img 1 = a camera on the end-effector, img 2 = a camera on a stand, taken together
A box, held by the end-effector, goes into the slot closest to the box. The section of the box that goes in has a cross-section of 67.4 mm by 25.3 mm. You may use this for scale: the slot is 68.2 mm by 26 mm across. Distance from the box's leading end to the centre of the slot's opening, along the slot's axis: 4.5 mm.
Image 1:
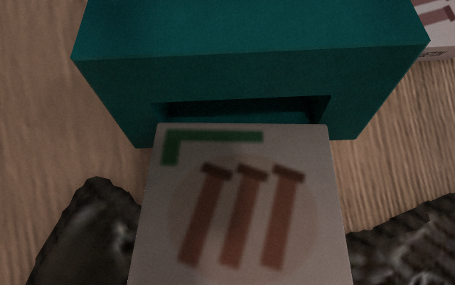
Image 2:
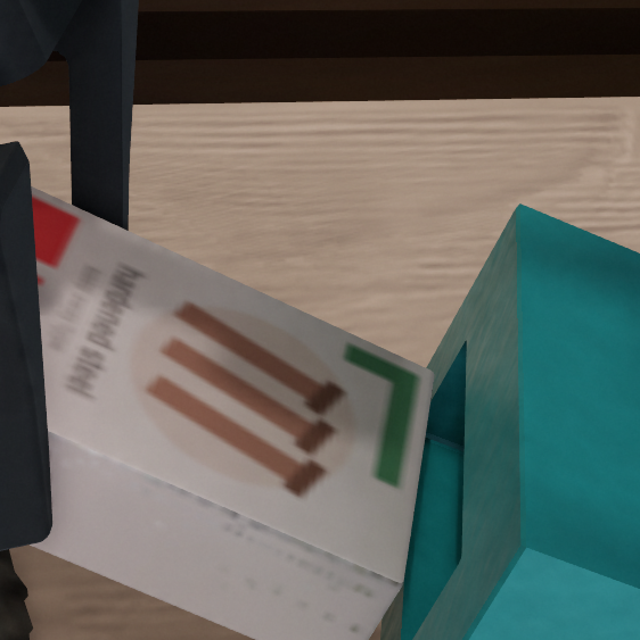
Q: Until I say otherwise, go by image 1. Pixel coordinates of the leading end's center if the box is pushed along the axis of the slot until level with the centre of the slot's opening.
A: [240, 129]
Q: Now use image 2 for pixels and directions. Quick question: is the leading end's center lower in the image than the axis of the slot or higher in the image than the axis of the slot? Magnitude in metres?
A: 0.0072 m lower
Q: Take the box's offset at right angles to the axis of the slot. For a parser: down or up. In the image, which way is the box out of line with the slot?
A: down
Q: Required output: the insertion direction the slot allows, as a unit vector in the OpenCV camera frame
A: [0.89, 0.37, 0.27]
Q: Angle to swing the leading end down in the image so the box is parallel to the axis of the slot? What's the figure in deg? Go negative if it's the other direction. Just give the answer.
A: -3
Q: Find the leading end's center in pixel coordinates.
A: [393, 516]
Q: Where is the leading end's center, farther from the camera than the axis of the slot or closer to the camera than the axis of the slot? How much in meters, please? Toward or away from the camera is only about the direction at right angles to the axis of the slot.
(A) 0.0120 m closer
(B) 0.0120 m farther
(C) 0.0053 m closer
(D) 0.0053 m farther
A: D
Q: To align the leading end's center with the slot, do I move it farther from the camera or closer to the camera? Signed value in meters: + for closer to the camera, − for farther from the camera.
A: 0.0053
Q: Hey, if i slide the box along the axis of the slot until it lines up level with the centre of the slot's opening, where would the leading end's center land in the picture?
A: [415, 524]
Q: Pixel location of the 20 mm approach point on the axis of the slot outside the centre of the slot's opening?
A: [337, 453]
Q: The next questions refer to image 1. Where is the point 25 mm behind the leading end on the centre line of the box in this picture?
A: [240, 193]
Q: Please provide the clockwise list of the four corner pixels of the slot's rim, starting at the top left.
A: [148, 102], [332, 94], [315, 130], [165, 136]
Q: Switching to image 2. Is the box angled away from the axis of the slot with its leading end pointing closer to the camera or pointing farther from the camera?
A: closer
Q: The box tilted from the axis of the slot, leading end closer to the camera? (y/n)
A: yes
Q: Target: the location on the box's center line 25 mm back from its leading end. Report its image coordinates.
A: [273, 465]
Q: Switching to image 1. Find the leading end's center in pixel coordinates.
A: [240, 138]
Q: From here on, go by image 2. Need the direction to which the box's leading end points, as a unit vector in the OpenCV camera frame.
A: [0.88, 0.41, 0.22]
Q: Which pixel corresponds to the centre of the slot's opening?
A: [435, 490]
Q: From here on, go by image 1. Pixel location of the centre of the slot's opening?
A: [239, 118]
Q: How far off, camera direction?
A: 8.9 mm too far from the camera.
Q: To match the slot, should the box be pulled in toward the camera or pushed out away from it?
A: Pulled in
